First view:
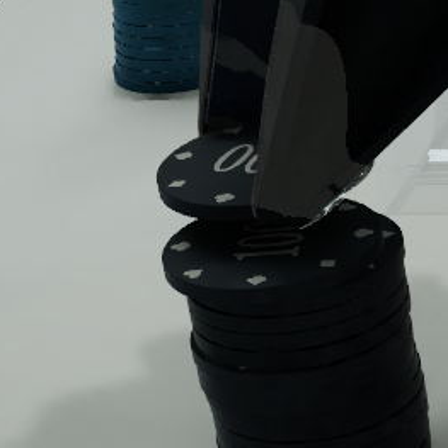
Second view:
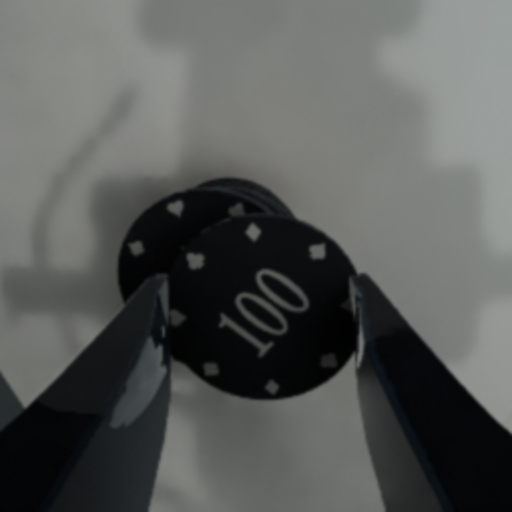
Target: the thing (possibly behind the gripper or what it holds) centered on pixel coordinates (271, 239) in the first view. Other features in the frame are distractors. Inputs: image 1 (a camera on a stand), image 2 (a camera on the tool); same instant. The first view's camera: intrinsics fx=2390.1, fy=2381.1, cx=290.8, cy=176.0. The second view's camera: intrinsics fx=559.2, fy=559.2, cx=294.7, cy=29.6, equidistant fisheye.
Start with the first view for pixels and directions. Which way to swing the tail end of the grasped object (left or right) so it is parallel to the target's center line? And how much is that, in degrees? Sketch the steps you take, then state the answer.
Leading end at [266, 174]
10 mm back along its center line: [257, 122]
If it were straight, that would be at [258, 121]
The difference has a component of 0.6 px left
At about 5.73 px/mm, that's 0.6 / 5.73 = 0.1 mm
Its tail end leans asin(0.1 / 10) = 1° that way, so its leading end points right
So: Right, 1 degree
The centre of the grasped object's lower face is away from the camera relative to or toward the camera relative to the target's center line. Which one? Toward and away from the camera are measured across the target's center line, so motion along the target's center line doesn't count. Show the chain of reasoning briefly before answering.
The first view: leading end at [266, 174], target at [271, 239]
The second view: leading end at [263, 308], target at [207, 280]
Let g be the gap along the axis, d the offset away from the first view's camera, and s the offset to the right in the first view
s ≈ 1.1 mm
In the first view it looks 11.5 mm out along the axis: 0.92 g + 0.4 d = 11.5
In the second view it looks 11.9 mm across the axis (right is positive): 0.97 d + 0.23 s = 11.9
Solving: g = 7.3 mm, d = 12.0 mm
So: Away
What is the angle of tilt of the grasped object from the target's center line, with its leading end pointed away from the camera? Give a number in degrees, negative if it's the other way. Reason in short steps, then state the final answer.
If it were straight, the grasped object would be seen about 68° from end-on
It's seen about 67° from end-on
Its tail end leans 68 - 67 = 1° toward the camera, so its leading end points away from the camera
So: 1
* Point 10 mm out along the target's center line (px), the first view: [262, 186]
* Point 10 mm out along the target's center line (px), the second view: [200, 295]
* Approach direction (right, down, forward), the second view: [-0.02, 0.14, 0.99]
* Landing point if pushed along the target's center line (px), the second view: [264, 296]
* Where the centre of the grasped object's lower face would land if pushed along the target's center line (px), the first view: [272, 211]
